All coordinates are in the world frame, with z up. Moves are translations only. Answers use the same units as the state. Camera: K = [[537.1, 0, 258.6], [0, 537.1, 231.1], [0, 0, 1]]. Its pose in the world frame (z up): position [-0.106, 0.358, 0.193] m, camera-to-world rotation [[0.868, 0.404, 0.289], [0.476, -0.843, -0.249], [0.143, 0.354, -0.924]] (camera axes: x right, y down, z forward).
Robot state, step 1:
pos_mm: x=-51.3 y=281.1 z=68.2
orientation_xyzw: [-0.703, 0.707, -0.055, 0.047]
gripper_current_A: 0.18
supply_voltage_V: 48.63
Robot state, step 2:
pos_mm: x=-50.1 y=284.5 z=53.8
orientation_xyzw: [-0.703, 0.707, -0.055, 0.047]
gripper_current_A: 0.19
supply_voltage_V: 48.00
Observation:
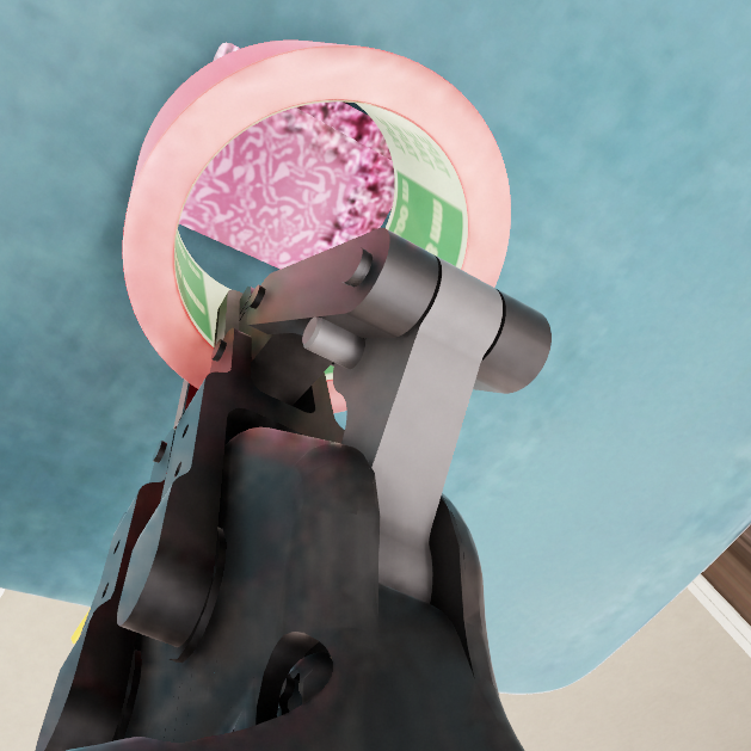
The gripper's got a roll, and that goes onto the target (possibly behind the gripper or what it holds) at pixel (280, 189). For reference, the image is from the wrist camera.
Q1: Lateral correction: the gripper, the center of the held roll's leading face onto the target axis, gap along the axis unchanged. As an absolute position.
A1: x=-47.7 y=283.0 z=53.8
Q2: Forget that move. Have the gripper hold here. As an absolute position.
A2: x=-50.1 y=284.5 z=53.8
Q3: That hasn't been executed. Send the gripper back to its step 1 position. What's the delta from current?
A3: x=-1.2 y=-3.4 z=14.4
